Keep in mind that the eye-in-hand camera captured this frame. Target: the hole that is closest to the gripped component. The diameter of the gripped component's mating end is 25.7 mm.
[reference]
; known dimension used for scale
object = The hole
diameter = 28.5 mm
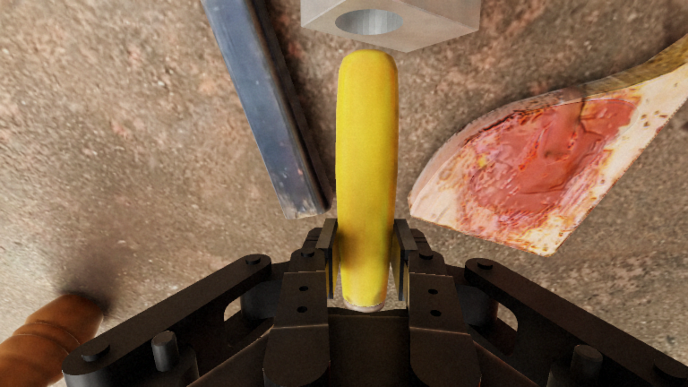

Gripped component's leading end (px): (368, 51)
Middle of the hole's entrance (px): (368, 23)
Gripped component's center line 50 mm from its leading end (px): (366, 170)
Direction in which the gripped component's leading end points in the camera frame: [0.00, -0.98, -0.21]
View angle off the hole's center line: 70.8 degrees
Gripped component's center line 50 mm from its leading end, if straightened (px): (365, 171)
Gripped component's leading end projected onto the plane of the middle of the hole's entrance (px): (369, 21)
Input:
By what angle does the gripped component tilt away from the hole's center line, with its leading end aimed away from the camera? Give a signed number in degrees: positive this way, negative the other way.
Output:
-3.4
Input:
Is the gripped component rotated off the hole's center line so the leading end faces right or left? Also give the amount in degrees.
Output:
Left, 0.4 degrees
